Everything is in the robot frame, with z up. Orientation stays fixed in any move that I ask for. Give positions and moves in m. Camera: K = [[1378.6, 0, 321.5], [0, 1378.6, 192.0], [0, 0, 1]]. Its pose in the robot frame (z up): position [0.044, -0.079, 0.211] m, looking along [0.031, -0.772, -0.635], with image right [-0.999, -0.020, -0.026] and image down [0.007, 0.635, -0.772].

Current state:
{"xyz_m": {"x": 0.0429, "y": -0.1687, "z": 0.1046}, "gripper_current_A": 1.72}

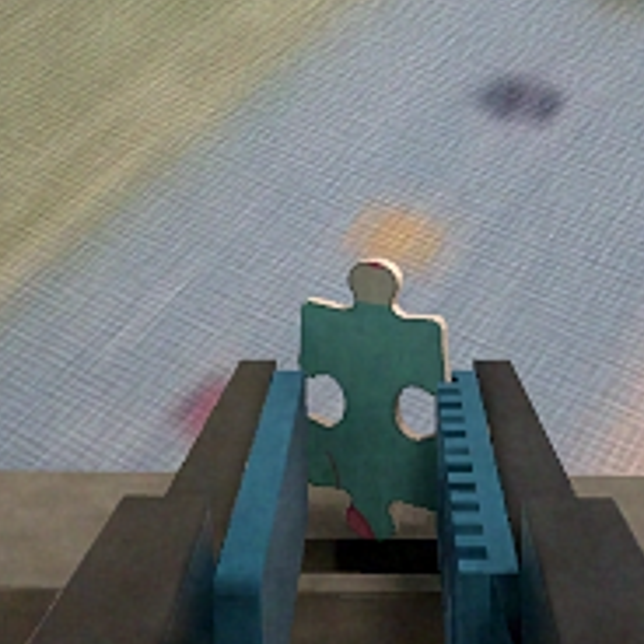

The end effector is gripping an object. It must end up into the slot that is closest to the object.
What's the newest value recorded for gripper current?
1.72 A
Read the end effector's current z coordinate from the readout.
0.1046 m
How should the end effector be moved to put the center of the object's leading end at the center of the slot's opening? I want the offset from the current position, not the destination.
{"x": 0.0004, "y": 0.0008, "z": -0.0020}
